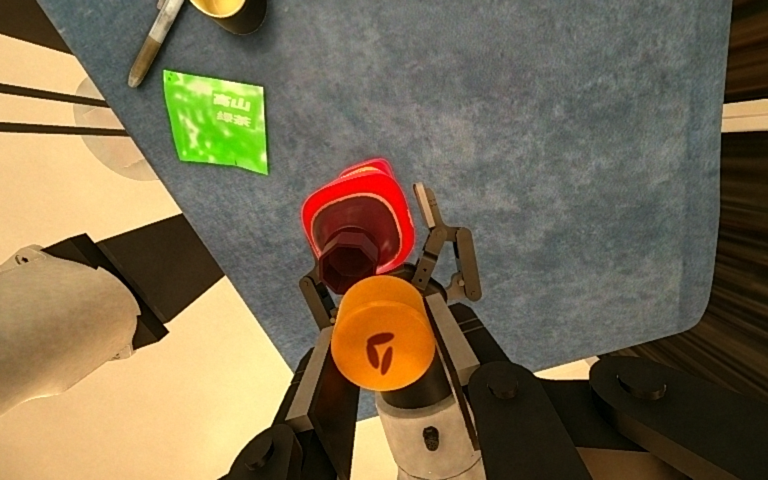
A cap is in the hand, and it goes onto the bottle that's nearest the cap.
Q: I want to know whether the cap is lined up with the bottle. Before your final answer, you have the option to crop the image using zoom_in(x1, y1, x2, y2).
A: zoom_in(270, 190, 490, 410)
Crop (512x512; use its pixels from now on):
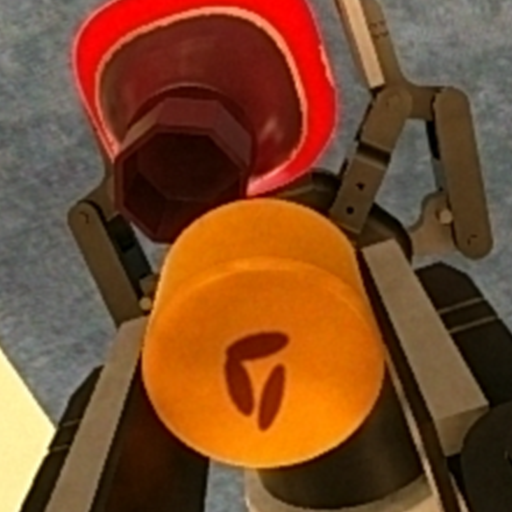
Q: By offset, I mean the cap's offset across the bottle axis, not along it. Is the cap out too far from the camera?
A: Yes
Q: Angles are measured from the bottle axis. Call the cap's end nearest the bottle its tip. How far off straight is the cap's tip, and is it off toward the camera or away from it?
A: 5°, away from the camera
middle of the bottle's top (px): (181, 187)
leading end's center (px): (262, 291)
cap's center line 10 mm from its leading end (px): (262, 332)
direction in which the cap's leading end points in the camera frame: [-0.02, -0.27, 0.96]
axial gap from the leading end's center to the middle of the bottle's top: 18.7 mm
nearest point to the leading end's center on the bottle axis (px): (165, 247)
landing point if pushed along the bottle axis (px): (261, 225)
